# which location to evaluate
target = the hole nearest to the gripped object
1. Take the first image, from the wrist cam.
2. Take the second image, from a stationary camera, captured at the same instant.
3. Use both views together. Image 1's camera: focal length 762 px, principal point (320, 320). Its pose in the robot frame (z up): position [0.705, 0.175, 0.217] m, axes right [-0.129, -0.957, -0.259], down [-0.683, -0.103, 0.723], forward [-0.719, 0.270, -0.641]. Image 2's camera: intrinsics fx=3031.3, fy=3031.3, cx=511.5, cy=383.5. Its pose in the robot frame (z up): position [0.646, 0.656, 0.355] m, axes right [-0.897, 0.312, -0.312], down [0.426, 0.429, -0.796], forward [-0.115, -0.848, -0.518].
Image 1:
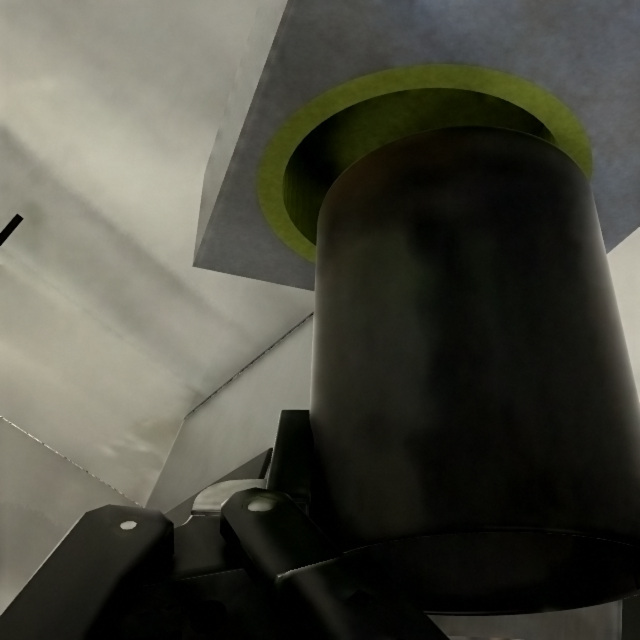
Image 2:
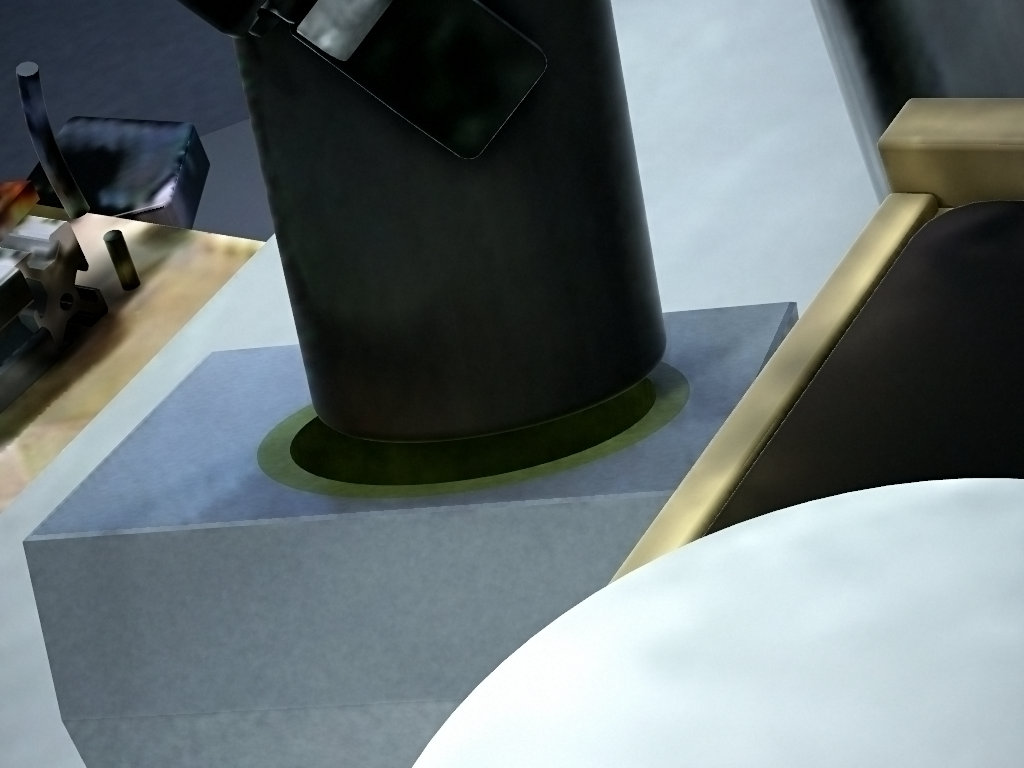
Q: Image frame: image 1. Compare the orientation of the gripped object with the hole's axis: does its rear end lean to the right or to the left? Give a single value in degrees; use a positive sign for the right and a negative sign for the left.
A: 0.3
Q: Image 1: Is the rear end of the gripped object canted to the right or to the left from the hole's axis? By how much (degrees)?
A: Right, 0.3°
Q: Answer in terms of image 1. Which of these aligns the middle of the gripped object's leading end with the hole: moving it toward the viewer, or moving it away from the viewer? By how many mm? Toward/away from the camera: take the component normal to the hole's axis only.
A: Toward, 6.0 mm
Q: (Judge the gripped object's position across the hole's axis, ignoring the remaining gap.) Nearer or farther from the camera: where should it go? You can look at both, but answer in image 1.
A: nearer
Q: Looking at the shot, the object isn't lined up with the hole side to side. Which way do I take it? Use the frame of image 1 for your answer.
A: Left
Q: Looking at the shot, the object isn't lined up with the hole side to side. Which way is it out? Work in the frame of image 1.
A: Right
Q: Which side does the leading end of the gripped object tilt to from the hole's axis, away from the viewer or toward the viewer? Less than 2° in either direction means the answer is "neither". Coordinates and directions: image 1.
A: neither
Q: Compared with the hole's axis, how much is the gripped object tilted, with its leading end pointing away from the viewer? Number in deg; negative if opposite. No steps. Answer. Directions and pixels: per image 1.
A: 1.4
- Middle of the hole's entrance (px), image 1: (420, 194)
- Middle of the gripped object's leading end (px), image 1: (451, 219)
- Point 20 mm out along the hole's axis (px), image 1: (424, 265)
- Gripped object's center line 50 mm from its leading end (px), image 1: (468, 412)
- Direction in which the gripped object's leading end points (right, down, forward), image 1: [0.02, -0.85, 0.52]
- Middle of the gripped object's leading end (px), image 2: (492, 383)
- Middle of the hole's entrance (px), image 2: (472, 418)
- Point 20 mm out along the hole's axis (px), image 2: (454, 311)
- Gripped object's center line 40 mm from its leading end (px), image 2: (450, 168)
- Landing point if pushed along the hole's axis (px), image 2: (495, 401)
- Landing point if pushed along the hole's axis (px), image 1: (450, 207)
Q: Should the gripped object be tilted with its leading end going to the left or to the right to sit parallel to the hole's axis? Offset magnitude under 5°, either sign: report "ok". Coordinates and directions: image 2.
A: ok
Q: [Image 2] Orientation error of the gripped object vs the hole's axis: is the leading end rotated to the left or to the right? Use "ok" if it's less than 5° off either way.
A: ok
